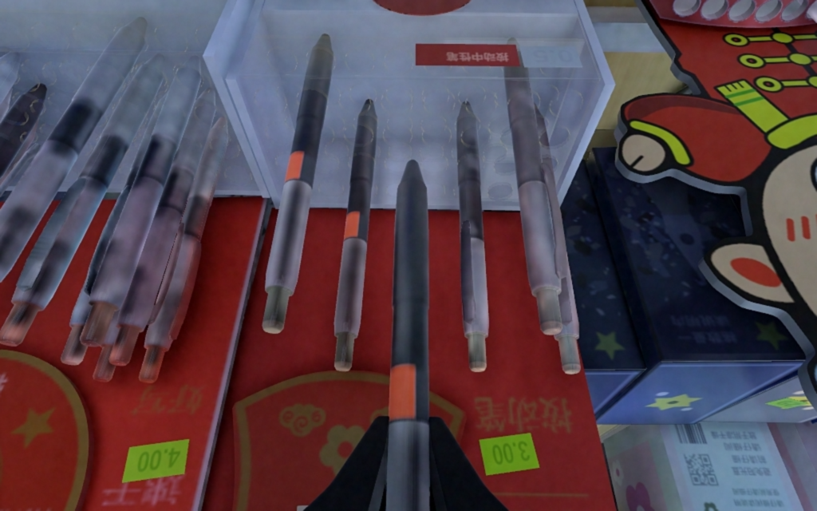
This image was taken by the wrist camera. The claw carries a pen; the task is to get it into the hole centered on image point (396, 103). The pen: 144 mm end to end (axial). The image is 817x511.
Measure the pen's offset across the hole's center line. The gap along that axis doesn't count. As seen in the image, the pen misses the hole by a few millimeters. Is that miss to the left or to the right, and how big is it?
To the right, 6.6 mm

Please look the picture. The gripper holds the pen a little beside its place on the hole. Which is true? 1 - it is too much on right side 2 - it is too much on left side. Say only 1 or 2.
1

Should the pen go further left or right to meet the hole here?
left

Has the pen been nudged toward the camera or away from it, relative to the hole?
Toward it
